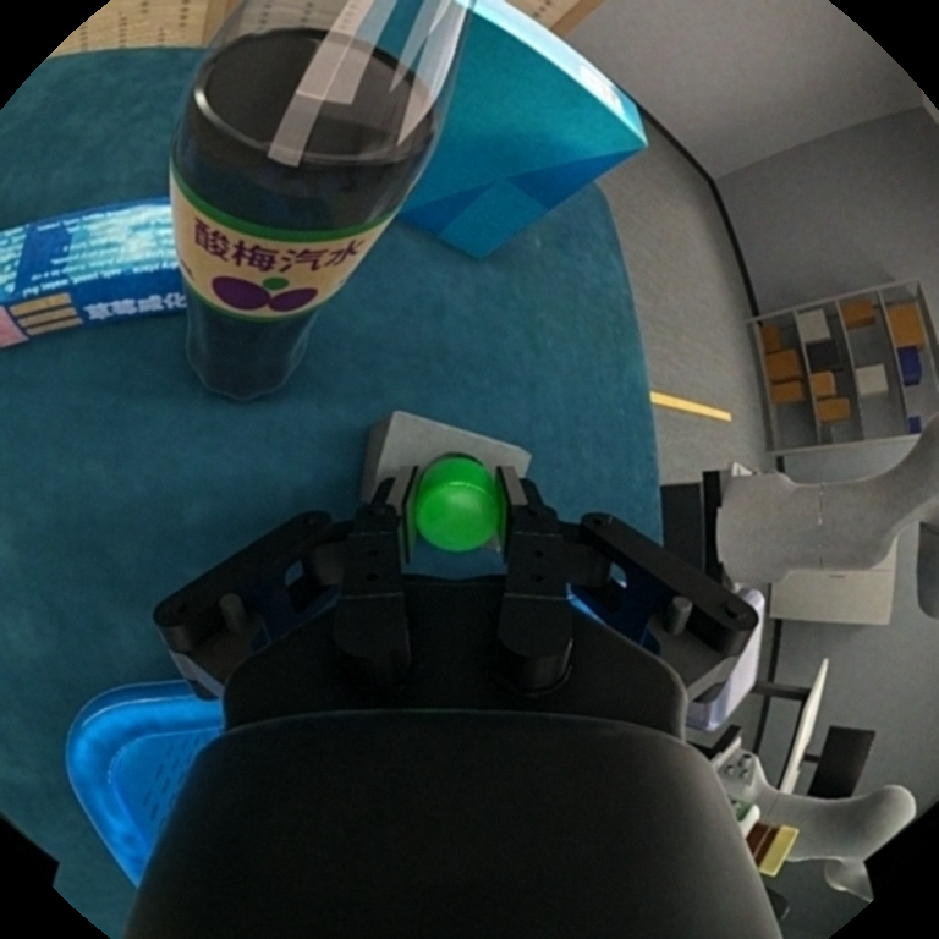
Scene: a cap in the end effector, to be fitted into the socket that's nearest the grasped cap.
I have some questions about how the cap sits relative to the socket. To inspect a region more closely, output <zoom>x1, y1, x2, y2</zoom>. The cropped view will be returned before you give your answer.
<zoom>390, 420, 520, 550</zoom>
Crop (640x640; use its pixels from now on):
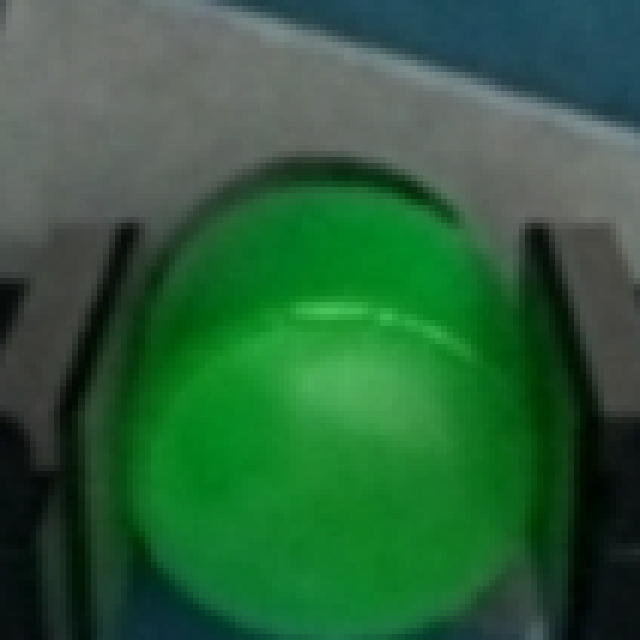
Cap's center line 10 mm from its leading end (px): (332, 422)
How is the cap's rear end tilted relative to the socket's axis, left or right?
Left
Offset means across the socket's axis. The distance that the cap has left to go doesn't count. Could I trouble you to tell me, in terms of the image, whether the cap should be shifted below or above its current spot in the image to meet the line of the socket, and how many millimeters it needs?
Below, 1.6 mm
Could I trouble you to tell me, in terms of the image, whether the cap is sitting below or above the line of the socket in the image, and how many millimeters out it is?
Above, 1.6 mm
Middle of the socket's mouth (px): (319, 331)
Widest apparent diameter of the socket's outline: 357 px
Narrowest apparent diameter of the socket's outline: 346 px
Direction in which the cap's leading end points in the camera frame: [-0.01, -0.43, 0.90]
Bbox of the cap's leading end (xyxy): [146, 187, 522, 518]
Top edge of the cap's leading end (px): (332, 186)
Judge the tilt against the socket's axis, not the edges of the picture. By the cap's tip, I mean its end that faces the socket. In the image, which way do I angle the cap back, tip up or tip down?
Tip down
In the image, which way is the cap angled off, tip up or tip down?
Tip up
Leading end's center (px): (334, 360)
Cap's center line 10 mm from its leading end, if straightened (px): (342, 390)
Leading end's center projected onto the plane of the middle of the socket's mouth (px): (322, 314)
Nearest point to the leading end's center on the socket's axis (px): (330, 379)
